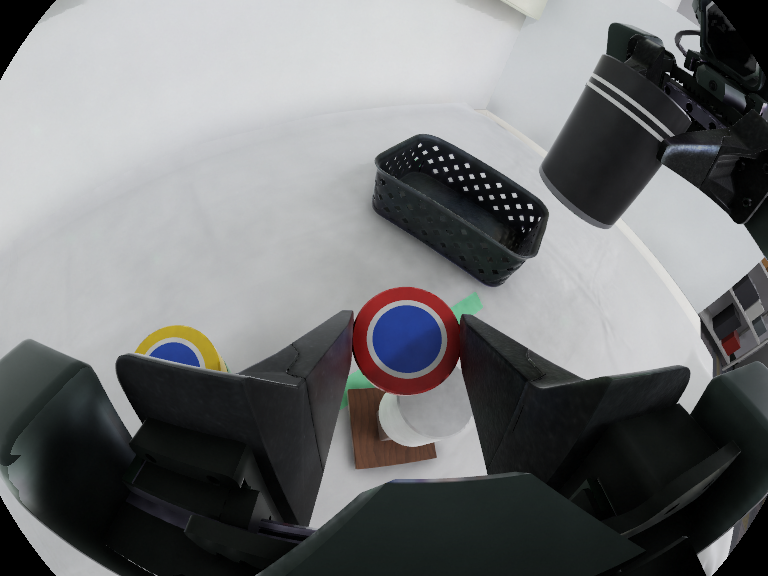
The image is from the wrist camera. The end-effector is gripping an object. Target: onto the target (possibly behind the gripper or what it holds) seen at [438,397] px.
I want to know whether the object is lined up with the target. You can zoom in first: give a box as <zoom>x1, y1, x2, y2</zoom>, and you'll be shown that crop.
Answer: <zoom>210, 250, 500, 540</zoom>
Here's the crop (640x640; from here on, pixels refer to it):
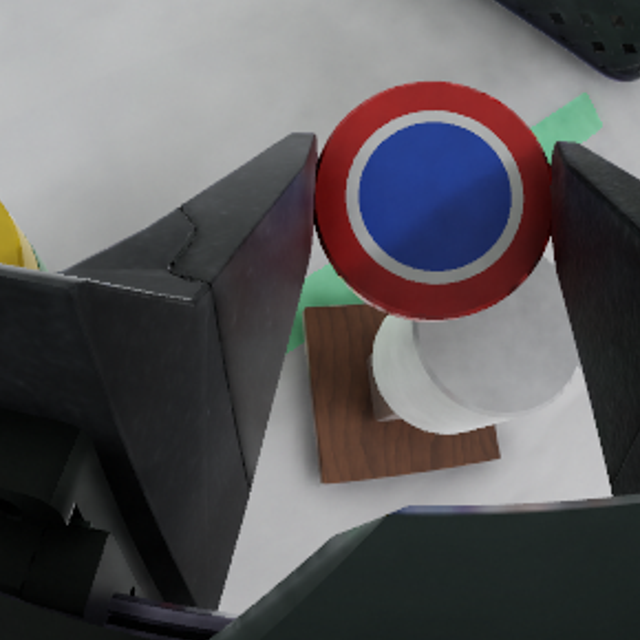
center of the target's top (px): (504, 324)
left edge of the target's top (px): (412, 322)
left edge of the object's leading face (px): (317, 204)
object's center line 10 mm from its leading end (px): (434, 198)
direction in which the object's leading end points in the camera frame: [-0.01, 0.38, 0.93]
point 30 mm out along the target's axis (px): (569, 282)
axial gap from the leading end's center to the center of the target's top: 23 mm
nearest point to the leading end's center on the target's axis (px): (551, 294)
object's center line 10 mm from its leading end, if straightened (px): (445, 187)
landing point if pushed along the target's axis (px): (399, 252)
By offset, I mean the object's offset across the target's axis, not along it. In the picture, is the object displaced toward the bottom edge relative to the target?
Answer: No
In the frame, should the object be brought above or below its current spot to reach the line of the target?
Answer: Below
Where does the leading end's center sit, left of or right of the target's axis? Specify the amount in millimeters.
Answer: left, 23 mm
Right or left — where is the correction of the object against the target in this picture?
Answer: Right
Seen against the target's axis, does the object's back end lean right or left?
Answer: left
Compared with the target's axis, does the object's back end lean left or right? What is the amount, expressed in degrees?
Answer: left, 11°
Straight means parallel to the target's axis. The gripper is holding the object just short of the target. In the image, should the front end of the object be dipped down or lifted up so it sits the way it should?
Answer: down
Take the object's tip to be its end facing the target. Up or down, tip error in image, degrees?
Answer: Up 12°
